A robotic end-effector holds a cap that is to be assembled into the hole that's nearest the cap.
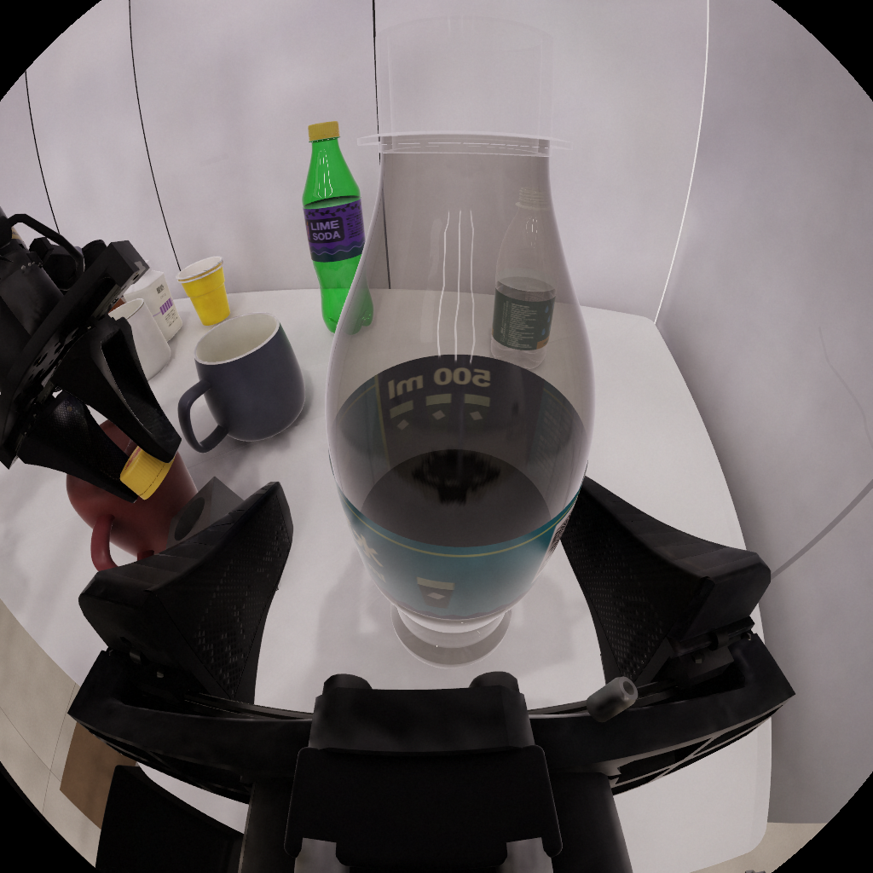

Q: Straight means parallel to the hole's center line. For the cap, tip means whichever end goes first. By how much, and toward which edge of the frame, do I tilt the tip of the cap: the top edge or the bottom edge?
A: 2° toward the bottom edge
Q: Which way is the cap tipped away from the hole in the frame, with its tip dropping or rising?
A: rising
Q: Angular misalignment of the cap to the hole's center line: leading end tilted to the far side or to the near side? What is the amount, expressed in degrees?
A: 1° to the far side
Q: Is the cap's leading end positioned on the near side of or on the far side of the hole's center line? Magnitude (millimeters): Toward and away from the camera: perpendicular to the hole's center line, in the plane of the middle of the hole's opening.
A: 20.4 mm to the near side
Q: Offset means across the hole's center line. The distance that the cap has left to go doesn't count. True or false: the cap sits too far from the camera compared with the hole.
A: False
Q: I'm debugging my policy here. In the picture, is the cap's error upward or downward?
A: Upward
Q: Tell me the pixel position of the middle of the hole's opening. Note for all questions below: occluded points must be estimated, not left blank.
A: (189, 518)
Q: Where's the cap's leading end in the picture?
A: (158, 475)
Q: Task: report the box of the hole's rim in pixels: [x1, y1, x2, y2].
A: [174, 497, 204, 540]
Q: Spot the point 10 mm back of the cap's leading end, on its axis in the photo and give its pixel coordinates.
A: (144, 464)
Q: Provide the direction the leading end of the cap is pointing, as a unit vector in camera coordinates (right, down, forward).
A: [0.47, 0.62, 0.63]
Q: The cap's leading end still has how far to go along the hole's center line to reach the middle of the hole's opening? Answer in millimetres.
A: 35.2 mm
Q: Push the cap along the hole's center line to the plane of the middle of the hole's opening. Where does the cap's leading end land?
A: (205, 513)
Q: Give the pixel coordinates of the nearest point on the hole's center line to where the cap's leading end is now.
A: (145, 483)
